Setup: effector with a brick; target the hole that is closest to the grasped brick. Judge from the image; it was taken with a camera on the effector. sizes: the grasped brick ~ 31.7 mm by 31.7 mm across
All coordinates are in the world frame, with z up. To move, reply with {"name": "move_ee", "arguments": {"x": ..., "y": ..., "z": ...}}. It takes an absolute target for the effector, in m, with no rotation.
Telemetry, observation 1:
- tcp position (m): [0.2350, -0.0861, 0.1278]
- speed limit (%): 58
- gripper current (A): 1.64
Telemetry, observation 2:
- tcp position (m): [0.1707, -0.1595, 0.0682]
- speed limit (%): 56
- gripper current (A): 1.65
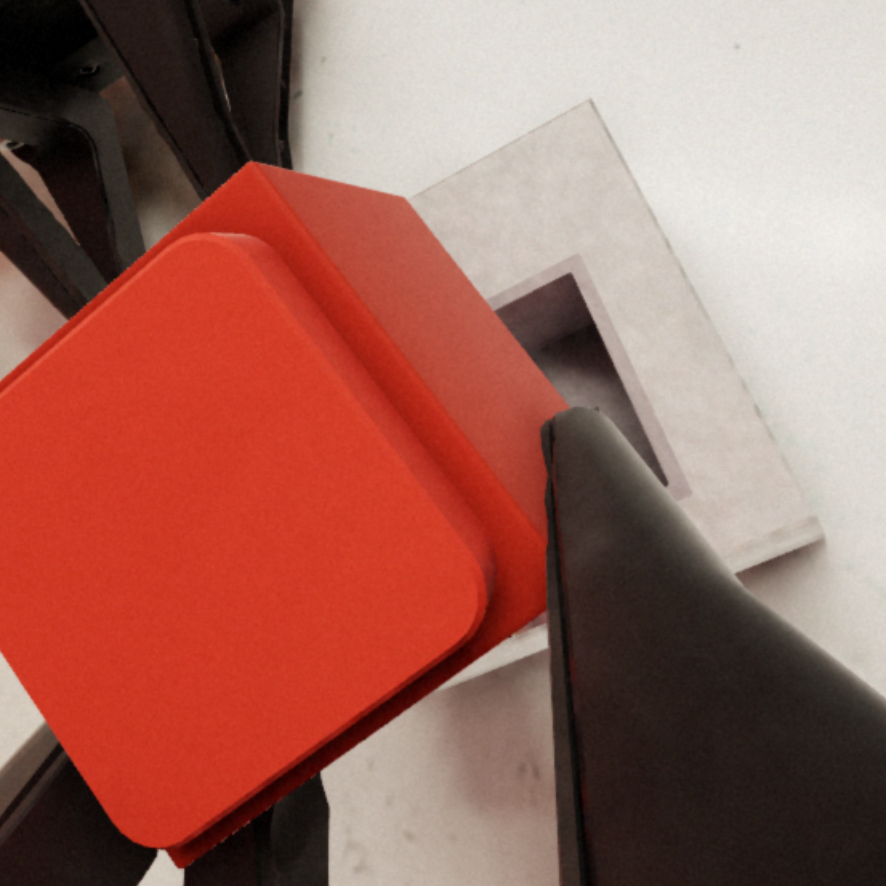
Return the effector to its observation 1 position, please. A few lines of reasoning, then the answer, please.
Now at [0.1707, -0.1595, 0.0682]
Move by [0.0643, 0.0734, 0.0596]
x: 0.1707 + 0.0643 = 0.2350
y: -0.1595 + 0.0734 = -0.0861
z: 0.0682 + 0.0596 = 0.1278
Final answer: {"name": "move_ee", "arguments": {"x": 0.2350, "y": -0.0861, "z": 0.1278}}
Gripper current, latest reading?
1.65 A
